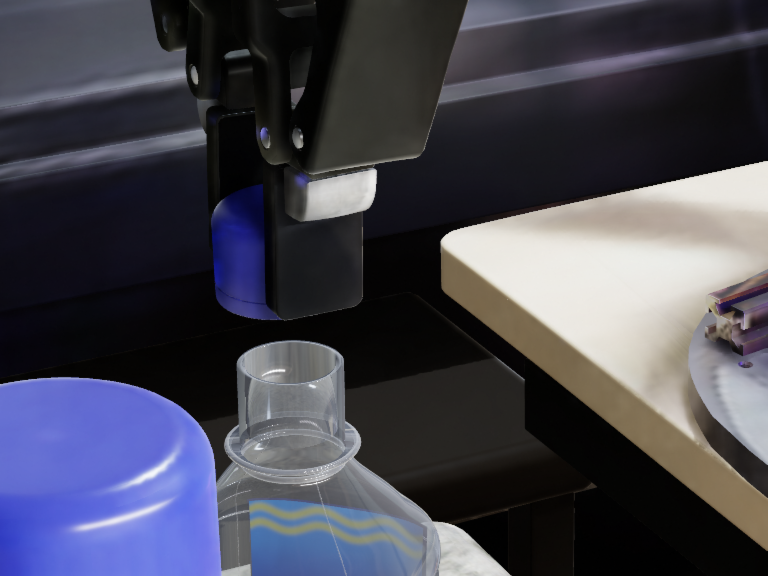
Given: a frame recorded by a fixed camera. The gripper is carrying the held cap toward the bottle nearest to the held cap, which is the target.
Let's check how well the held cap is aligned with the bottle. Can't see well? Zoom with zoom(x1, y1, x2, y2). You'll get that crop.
zoom(190, 210, 400, 420)
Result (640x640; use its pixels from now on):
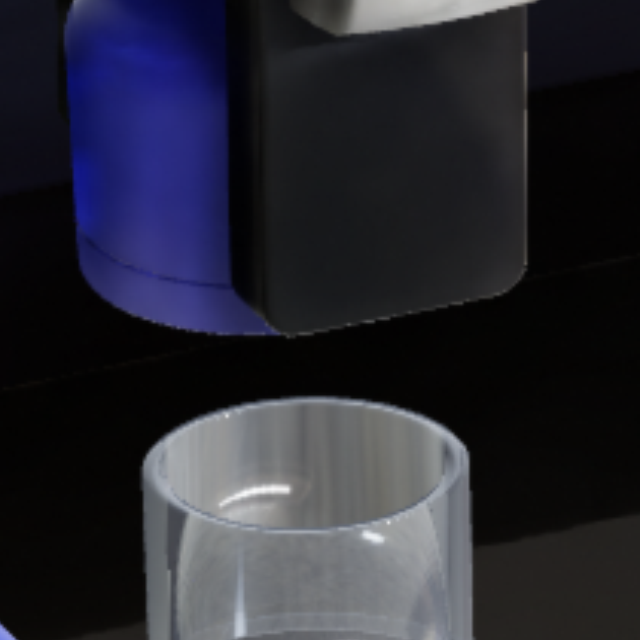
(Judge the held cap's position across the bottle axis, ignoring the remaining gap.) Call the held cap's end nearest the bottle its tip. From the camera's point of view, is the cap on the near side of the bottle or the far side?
The near side.
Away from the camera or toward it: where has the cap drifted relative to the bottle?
Toward it
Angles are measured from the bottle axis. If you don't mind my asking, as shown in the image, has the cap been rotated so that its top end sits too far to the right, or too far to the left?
Its top end sits 2° too far to the left.
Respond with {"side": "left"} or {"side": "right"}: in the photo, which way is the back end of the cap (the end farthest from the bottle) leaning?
{"side": "left"}
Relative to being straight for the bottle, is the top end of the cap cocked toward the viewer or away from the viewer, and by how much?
Toward the viewer, 2°
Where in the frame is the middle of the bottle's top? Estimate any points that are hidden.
[305, 466]
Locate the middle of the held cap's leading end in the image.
[279, 247]
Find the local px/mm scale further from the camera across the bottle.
5.6
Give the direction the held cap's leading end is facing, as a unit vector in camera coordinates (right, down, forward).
[0.05, 0.90, 0.43]
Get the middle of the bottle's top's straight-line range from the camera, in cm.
67.6 cm
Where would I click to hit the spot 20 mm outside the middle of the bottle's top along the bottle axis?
[298, 229]
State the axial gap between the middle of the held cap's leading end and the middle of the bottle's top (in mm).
19 mm
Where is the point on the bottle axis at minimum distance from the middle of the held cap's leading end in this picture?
[299, 242]
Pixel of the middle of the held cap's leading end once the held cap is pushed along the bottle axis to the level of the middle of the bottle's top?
[286, 472]
